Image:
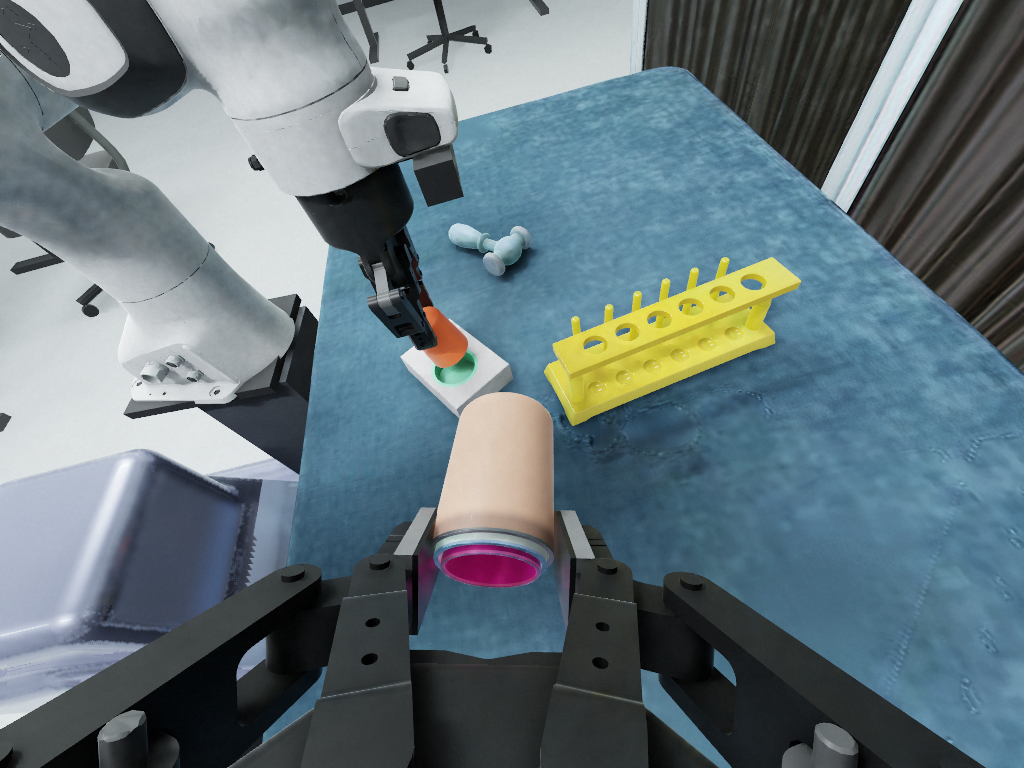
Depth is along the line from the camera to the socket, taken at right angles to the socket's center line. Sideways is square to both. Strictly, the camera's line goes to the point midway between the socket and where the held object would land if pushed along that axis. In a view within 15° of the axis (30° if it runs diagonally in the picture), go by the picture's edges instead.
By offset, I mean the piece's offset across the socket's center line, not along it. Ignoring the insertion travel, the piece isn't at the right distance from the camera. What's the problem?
It's too far from the camera.

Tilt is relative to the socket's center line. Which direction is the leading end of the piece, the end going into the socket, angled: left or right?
right

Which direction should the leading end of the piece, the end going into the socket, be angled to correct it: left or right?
left

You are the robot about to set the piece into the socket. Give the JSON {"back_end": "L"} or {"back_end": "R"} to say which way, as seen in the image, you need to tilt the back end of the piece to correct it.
{"back_end": "R"}
